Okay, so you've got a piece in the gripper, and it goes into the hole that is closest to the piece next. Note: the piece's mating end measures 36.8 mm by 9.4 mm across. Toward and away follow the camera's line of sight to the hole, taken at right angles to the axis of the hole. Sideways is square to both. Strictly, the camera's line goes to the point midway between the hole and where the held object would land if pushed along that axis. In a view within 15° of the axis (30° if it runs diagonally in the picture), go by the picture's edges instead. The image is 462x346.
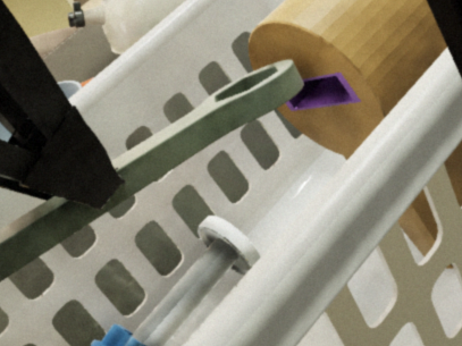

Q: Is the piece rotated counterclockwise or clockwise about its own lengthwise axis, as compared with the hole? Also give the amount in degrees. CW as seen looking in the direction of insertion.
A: 0.8 degrees clockwise

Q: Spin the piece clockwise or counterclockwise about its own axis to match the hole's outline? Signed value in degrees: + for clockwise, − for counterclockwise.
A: -0.8

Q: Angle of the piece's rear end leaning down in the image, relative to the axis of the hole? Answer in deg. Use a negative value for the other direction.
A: -10.3

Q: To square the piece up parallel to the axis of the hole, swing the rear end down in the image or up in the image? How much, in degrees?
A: 10.3 degrees down

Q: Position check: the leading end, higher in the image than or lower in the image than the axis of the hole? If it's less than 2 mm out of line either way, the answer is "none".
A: higher

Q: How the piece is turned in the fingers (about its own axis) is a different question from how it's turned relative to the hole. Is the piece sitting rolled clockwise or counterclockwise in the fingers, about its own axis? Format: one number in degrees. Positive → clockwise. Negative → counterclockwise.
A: +0.1
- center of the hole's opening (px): [314, 93]
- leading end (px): [289, 71]
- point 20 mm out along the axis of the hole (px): [279, 127]
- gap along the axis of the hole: 2.8 mm
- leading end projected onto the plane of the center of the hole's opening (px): [294, 66]
